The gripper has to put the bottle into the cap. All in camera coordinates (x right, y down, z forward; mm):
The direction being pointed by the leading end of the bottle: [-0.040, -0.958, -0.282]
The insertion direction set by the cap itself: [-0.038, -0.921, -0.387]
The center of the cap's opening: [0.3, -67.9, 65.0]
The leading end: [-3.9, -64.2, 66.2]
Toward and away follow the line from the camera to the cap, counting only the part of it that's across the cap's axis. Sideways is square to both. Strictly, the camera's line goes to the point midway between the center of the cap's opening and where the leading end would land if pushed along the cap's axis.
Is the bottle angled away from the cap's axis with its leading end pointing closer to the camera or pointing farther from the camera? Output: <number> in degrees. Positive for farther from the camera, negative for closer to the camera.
+6

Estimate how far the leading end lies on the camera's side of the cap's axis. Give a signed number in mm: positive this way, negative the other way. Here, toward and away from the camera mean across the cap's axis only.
+0.3

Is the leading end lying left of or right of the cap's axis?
left
